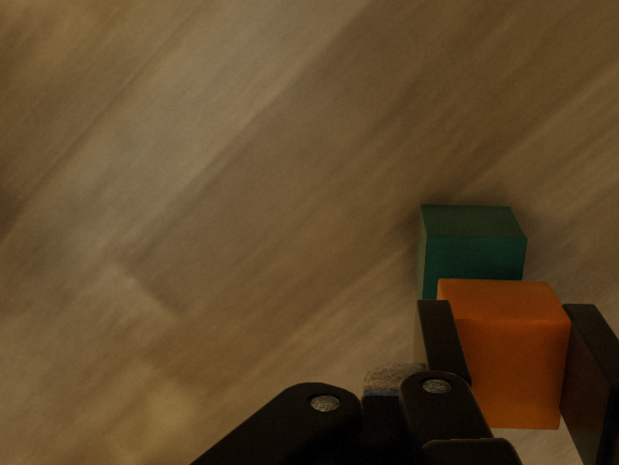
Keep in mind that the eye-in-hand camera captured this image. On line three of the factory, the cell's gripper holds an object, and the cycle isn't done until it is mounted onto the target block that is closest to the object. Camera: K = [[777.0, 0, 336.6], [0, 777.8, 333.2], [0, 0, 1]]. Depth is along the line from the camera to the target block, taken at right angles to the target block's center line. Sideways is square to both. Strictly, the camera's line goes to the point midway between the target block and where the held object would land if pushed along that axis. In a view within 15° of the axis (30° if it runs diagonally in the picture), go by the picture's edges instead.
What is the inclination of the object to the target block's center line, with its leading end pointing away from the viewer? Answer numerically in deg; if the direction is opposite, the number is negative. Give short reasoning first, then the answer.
Leading end at (488, 329)
20 mm back along its center line: (501, 365)
If it were straight, that would be at (501, 371)
The difference has a component of 6.2 px toward the viewer
At about 3.85 px/mm, that's 6.2 / 3.85 = 1.6 mm
Its back end leans asin(1.6 / 20) = 5° that way, so its leading end points away from the viewer
Answer: 5

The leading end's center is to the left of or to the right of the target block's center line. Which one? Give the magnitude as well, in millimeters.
0.2 mm right

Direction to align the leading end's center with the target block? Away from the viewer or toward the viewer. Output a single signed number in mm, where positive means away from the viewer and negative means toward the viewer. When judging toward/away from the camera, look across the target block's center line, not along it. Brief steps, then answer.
Leading end at (488, 329), target block at (472, 283)
Gap along the axis ≈ 16.4 mm
Pushed straight on, it lands at (478, 300)
Its miss has a component of 18.2 px away from the viewer
Scale that way ≈ 3.43 px/mm
Offset = 18.2 / 3.43 = 5.3 mm
Answer: -5.3
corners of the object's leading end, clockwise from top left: (438, 277), (548, 280), (535, 379), (430, 376)
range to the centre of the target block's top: 20.5 cm
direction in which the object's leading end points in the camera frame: [0.03, -0.40, 0.92]
